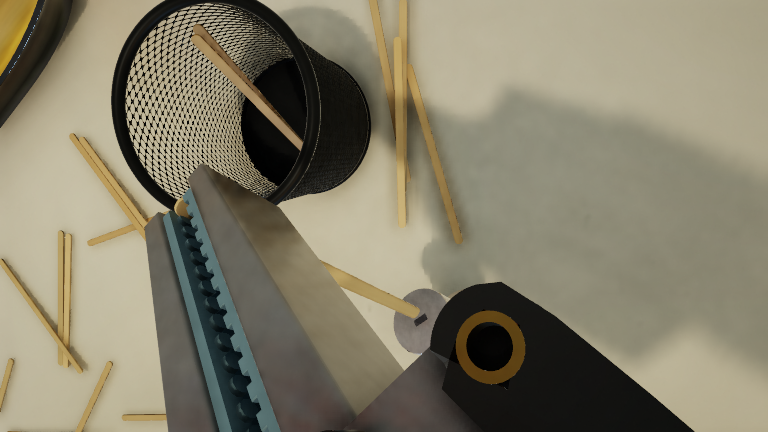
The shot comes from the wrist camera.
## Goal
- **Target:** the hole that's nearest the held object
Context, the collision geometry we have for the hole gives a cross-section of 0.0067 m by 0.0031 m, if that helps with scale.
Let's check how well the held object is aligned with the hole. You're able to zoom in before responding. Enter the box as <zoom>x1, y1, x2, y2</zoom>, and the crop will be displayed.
<zoom>350, 260, 470, 380</zoom>
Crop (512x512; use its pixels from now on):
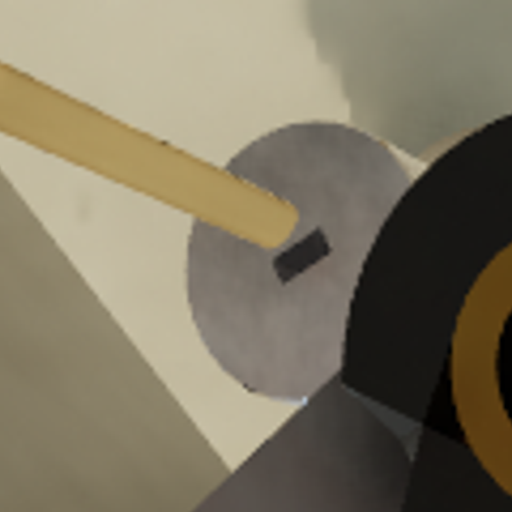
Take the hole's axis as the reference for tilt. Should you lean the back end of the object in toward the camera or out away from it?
away
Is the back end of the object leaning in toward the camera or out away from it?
toward
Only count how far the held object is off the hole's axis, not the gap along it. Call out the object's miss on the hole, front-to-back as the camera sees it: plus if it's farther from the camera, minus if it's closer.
-6 mm
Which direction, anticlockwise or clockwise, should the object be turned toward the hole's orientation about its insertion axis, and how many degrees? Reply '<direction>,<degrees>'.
clockwise,25
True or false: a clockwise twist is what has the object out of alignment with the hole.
False
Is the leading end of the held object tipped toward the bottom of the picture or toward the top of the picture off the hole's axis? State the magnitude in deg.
down, 1°
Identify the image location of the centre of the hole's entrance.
(301, 256)
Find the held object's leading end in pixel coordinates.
(287, 229)
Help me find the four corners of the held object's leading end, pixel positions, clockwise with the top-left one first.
(295, 206), (304, 212), (278, 252), (270, 245)
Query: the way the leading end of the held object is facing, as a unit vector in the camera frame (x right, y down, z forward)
[0.52, 0.39, 0.76]
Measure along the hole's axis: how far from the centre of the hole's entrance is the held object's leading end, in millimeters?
14 mm
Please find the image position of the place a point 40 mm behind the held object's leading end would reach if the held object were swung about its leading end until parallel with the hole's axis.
(40, 124)
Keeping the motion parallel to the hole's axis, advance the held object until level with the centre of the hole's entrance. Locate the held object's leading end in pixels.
(352, 257)
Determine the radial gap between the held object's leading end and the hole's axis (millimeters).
6 mm
